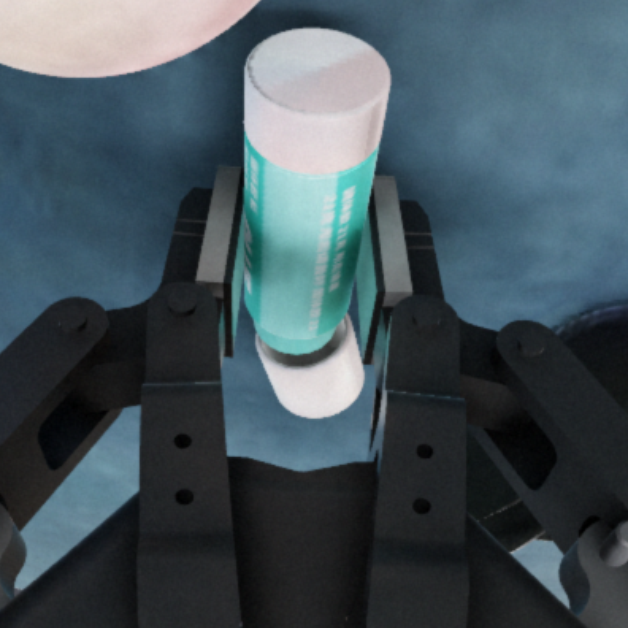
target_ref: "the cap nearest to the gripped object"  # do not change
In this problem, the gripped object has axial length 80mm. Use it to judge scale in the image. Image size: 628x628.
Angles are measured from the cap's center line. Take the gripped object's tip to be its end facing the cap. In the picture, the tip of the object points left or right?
left
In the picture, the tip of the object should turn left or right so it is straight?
right
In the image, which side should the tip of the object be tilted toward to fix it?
Right
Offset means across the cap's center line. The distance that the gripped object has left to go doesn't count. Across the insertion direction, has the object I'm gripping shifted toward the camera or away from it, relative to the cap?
It has shifted toward the camera.
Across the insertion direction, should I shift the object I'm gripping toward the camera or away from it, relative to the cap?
I should shift it away from the camera.
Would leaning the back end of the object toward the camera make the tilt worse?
Yes
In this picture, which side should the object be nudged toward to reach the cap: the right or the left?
It should be nudged toward the right.
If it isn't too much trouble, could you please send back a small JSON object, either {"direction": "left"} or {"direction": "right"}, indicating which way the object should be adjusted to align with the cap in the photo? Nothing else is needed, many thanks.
{"direction": "right"}
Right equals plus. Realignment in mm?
1 mm
